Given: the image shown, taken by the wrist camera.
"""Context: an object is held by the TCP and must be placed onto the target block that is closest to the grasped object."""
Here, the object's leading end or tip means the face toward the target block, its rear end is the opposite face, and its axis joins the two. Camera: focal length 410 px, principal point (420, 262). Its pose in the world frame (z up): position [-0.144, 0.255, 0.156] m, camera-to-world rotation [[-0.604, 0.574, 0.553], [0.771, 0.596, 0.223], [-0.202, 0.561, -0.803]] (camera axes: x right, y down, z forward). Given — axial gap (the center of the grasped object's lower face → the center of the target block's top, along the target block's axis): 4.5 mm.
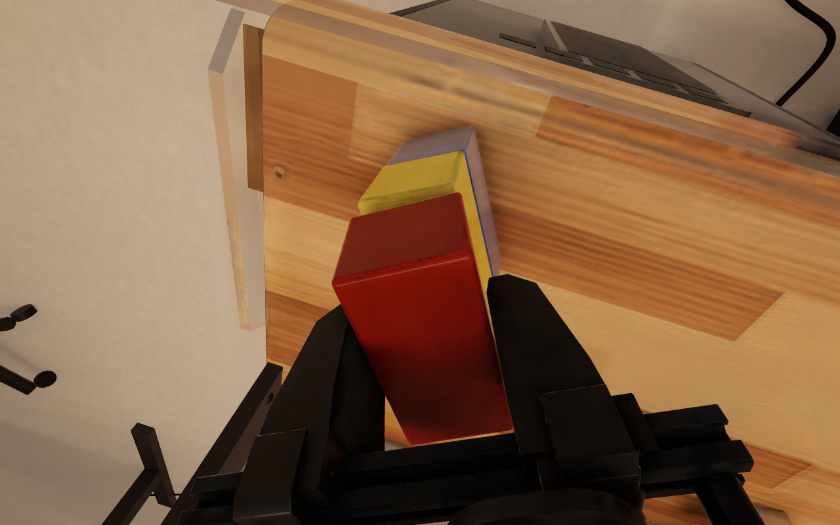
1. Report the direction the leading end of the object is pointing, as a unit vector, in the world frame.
[0.13, -0.15, -0.98]

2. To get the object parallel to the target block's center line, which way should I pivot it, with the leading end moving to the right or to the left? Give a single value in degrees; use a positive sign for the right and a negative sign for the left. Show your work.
Leading end at (432, 292)
20 mm back along its center line: (434, 341)
If it were straight, that would be at (418, 340)
The difference has a component of 15.2 px to the right
At about 3.92 px/mm, that's 15.2 / 3.92 = 3.9 mm
Its rear end leans asin(3.9 / 20) = 11° that way, so its leading end points to the left
Final answer: 11

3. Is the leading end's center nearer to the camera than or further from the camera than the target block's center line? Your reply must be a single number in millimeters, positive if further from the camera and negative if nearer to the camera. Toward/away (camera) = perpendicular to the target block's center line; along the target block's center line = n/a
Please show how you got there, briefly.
Leading end at (432, 292), target block at (429, 283)
Gap along the axis ≈ 4.5 mm
Pushed straight on, it lands at (434, 283)
Its miss has a component of 1.4 px nearer to the camera
Scale that way ≈ 2.56 px/mm
Offset = 1.4 / 2.56 = 0.5 mm
Final answer: -0.5

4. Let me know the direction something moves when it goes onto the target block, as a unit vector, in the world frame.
[0.00, 0.00, -1.00]

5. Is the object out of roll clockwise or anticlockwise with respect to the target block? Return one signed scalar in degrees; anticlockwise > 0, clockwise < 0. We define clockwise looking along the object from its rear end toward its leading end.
-1

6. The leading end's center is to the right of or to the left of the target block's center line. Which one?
right

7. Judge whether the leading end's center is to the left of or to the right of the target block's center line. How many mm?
right, 1.5 mm

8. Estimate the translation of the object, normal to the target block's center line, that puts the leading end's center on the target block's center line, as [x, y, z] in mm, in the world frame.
[1.1, -1.1, 0.0]

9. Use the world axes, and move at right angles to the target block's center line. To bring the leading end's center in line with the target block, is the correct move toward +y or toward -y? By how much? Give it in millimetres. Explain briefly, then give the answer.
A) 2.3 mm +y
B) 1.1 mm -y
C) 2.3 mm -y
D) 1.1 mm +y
Move to the right ≈ -1.5 mm, along [-0.44, 0.90, 0.00]
Move further from the camera ≈ 0.5 mm, along [0.90, 0.44, 0.00]
y: -1.5 × 0.9 + 0.5 × 0.44 = -1.1 mm
Final answer: B

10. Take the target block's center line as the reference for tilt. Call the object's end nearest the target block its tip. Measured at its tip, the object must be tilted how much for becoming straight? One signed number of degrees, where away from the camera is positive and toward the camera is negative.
-3°

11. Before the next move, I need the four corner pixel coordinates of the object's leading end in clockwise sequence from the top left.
(349, 216), (460, 189), (497, 352), (411, 368)

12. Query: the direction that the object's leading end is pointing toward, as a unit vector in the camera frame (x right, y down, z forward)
[0.00, -0.56, 0.83]
